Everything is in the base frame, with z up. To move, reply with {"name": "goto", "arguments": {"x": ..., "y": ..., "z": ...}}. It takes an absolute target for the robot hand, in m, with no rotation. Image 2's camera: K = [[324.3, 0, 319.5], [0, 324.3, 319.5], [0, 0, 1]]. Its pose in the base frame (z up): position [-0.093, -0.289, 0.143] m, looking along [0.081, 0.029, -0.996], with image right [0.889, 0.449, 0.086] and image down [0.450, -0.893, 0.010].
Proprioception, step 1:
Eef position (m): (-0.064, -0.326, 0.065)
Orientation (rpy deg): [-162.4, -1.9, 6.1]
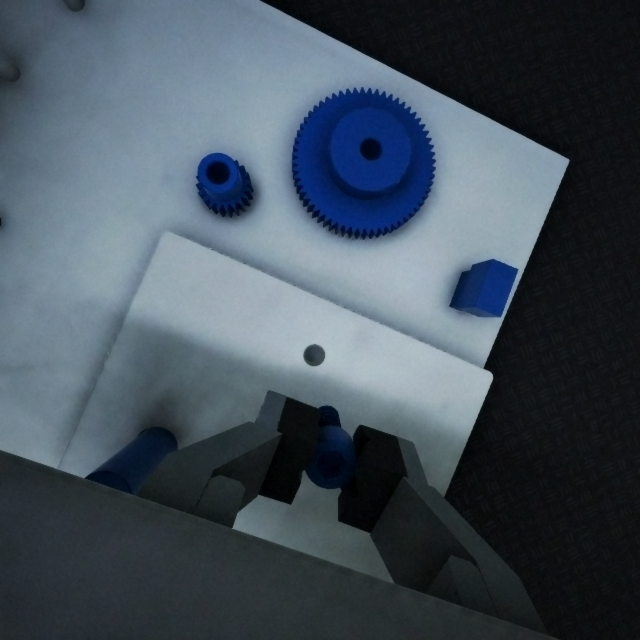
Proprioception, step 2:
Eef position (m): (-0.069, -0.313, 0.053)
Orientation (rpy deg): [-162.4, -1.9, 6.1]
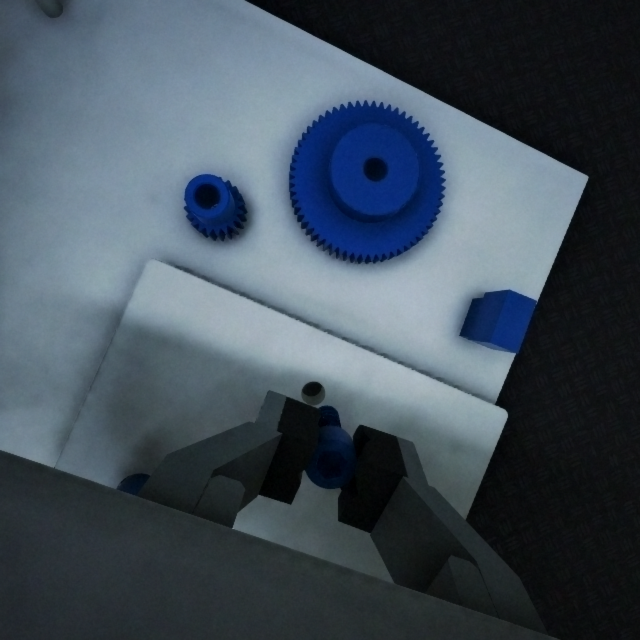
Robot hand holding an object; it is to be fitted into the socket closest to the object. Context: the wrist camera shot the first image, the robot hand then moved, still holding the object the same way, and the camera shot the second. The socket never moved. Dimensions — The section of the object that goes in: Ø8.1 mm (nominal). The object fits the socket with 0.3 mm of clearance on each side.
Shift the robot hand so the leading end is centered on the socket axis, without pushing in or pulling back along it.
{"name": "goto", "arguments": {"x": -0.073, "y": -0.312, "z": 0.053}}
